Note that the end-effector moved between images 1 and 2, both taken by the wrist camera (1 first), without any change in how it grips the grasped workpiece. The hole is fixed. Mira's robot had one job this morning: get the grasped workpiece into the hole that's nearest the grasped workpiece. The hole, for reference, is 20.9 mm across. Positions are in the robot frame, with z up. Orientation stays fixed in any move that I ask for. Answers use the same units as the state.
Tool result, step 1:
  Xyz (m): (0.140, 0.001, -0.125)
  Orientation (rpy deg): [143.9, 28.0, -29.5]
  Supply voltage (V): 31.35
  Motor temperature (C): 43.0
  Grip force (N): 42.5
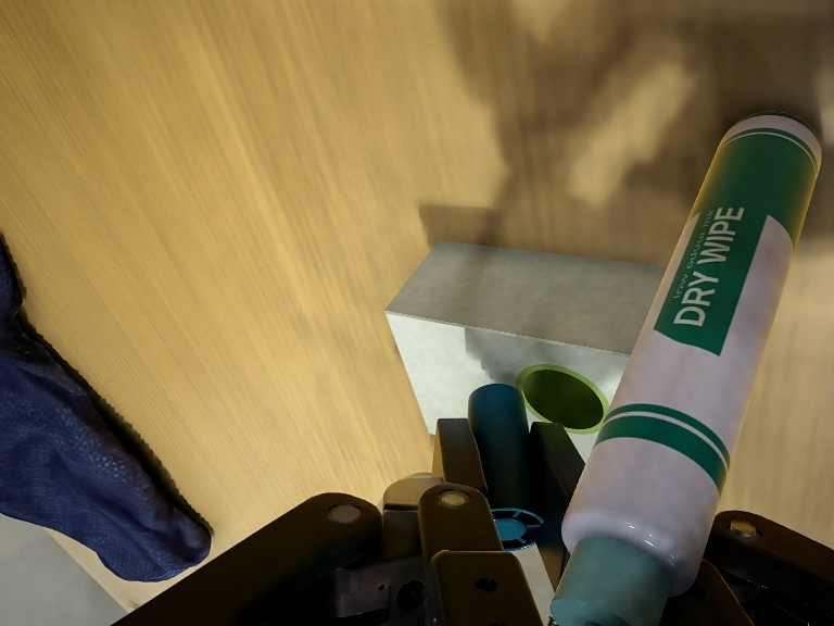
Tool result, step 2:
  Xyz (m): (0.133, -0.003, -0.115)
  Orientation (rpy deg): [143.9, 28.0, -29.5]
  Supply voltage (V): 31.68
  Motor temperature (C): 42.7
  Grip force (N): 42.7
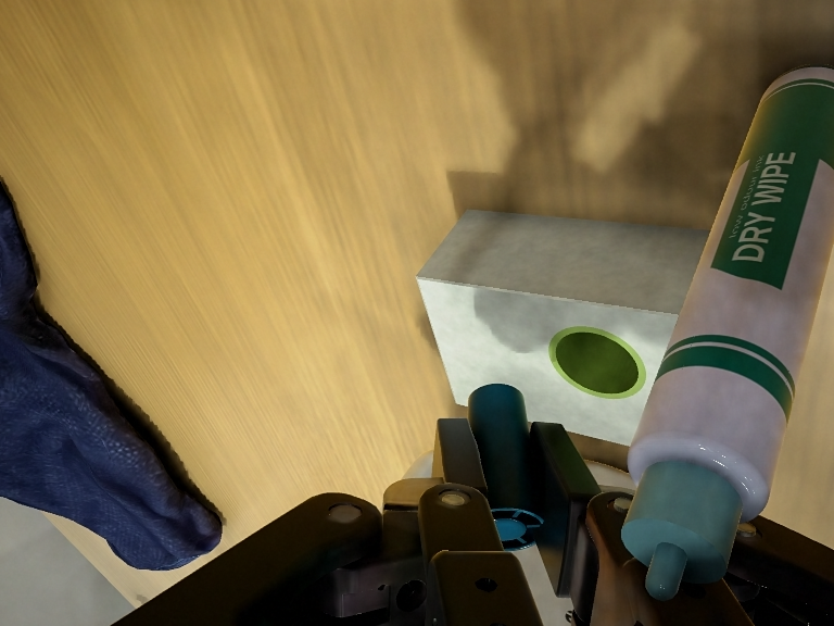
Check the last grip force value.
42.7 N

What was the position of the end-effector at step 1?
(0.140, 0.001, -0.125)
